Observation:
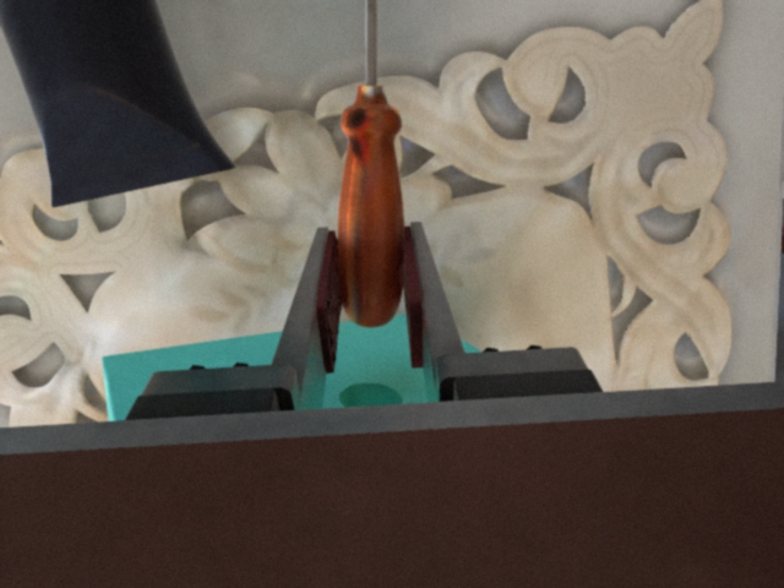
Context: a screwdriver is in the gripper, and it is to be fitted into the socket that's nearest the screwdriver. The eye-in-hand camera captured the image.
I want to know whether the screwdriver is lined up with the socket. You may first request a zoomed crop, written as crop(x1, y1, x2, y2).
crop(140, 90, 570, 520)
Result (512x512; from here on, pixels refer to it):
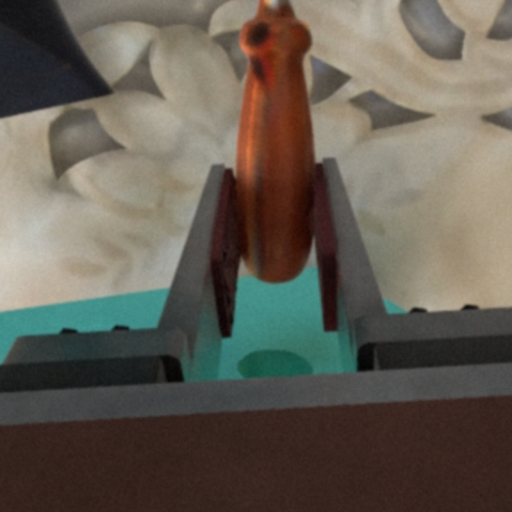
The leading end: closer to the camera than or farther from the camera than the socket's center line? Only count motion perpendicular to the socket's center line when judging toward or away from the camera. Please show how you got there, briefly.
Leading end at (275, 277), socket at (275, 368)
Gap along the axis ≈ 28.9 mm
Pushed straight in, it lands at (267, 372)
Its miss has a component of 4.6 px closer to the camera
Scale that way ≈ 1.82 px/mm
Offset = 4.6 / 1.82 = 2.5 mm
=> closer
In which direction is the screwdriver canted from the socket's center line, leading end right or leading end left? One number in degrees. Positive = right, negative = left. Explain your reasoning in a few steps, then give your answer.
Leading end at (275, 277)
50 mm back along its center line: (275, 87)
If it were straight, that would be at (291, 86)
The difference has a component of 15.1 px left
At about 4.2 px/mm, that's 15.1 / 4.2 = 3.6 mm
Its back end leans asin(3.6 / 50) = 4° that way, so its leading end points right
=> 4
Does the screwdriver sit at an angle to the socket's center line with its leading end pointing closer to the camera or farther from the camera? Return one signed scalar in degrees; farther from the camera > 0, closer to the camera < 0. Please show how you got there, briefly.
If it were straight, the screwdriver would be seen about 68° from end-on
It's seen about 63° from end-on
Its back end leans 68 - 63 = 5° closer to the camera, so its leading end points farther from the camera
=> 5
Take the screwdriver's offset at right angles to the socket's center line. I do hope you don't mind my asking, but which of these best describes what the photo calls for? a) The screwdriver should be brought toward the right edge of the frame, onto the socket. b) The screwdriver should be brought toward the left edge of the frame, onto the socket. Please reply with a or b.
a
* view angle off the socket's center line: 60 degrees
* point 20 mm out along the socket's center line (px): (281, 304)
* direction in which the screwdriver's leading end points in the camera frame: [-0.02, 0.92, 0.40]
